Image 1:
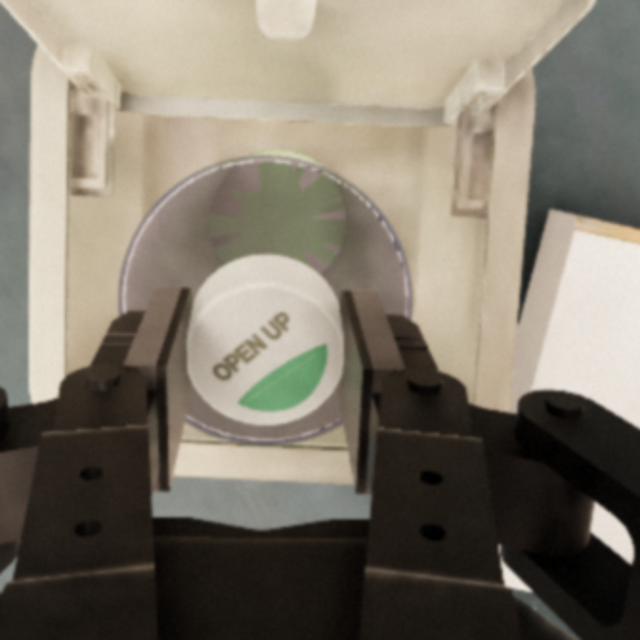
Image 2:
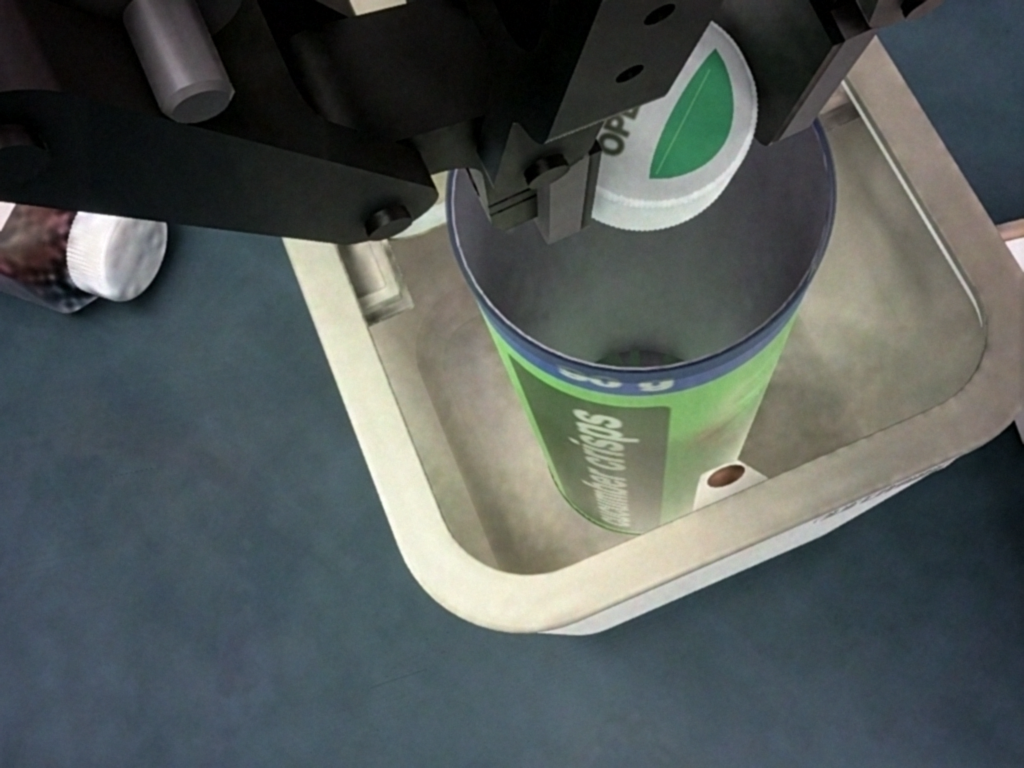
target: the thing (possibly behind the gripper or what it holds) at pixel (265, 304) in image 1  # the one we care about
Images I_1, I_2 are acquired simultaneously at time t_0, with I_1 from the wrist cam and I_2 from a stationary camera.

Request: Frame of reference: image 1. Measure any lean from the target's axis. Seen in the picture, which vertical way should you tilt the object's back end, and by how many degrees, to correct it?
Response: Up, 13°

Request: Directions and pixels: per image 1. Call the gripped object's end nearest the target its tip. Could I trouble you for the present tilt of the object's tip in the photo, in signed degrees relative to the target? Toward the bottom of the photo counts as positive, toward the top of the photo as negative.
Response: -13°

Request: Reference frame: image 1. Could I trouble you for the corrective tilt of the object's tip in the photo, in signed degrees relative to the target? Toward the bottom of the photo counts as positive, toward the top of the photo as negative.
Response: +13°

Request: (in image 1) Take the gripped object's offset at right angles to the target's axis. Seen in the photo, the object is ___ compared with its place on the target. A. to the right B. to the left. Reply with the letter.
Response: A
